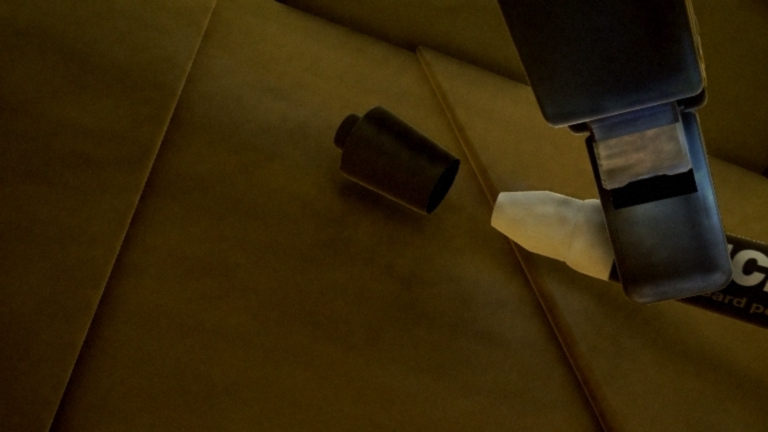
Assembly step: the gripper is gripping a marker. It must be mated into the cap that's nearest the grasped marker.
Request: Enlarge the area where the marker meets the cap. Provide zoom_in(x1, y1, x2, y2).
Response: zoom_in(400, 70, 630, 300)
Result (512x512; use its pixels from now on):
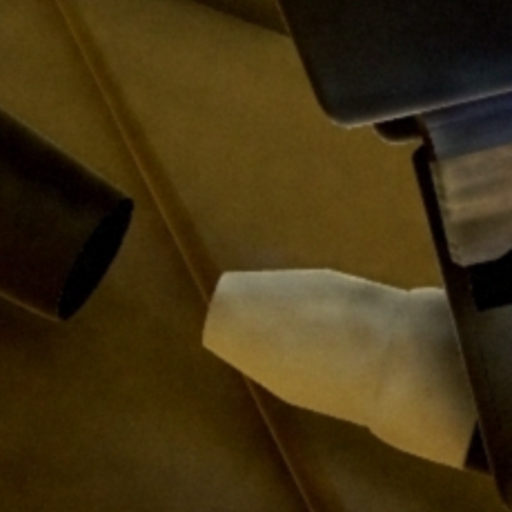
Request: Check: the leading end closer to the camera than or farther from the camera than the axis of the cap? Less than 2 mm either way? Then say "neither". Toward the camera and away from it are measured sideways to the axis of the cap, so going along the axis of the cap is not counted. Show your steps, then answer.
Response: Leading end at [214, 309], cap at [93, 258]
Gap along the axis ≈ 12.7 mm
Pushed straight in, it lands at [112, 250]
Its miss has a component of 12.1 px farther from the camera
Scale that way ≈ 2.16 px/mm
Offset = 12.1 / 2.16 = 5.6 mm
Answer: farther
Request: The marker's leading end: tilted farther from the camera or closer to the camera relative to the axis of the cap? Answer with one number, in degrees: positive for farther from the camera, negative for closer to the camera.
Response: 0
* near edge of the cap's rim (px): [78, 250]
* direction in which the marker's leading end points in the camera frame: [-0.92, -0.28, 0.28]
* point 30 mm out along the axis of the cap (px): [347, 405]
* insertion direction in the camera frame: [-0.82, -0.50, 0.27]
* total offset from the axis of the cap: 5.9 mm
